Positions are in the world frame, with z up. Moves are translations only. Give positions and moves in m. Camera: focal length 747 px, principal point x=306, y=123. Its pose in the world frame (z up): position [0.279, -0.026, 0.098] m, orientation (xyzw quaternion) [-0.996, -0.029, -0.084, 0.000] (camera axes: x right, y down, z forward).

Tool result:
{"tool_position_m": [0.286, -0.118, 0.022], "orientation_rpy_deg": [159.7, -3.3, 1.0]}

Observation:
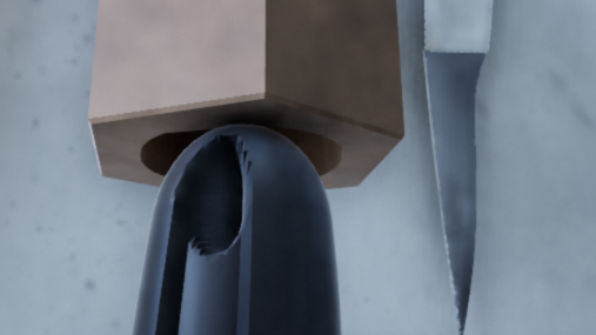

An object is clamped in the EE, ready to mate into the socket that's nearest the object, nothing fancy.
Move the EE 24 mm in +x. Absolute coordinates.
[0.310, -0.118, 0.022]
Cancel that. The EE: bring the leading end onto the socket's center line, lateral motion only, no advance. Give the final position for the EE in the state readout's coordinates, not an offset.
[0.287, -0.123, 0.010]
